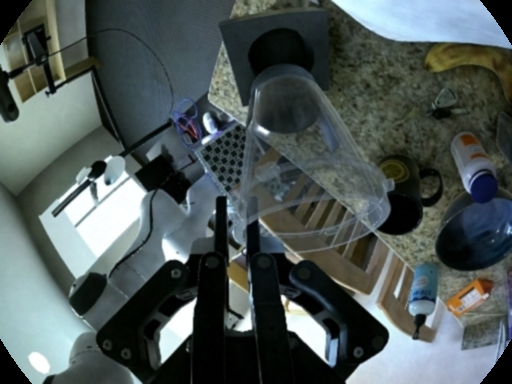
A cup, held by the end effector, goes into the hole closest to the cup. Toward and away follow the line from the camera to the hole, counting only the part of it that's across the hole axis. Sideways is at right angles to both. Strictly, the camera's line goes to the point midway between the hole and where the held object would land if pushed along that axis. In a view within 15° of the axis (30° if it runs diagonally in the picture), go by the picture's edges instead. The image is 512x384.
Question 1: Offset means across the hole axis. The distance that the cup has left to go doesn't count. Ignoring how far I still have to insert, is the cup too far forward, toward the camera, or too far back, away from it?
It's too far back.
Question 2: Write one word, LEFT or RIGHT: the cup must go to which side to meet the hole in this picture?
RIGHT
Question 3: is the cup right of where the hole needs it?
no
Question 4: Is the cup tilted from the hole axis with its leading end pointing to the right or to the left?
Right
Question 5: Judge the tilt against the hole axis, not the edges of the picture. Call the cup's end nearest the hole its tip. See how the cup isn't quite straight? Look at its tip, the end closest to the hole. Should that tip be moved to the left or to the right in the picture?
Left
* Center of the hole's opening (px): x=282, y=58
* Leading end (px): x=284, y=92
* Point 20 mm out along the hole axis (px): x=286, y=64
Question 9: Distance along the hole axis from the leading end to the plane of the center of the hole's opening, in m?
Unclear from this far: about 0.025 to 0.051 m. A closer look would help.
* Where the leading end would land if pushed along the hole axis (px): x=278, y=81
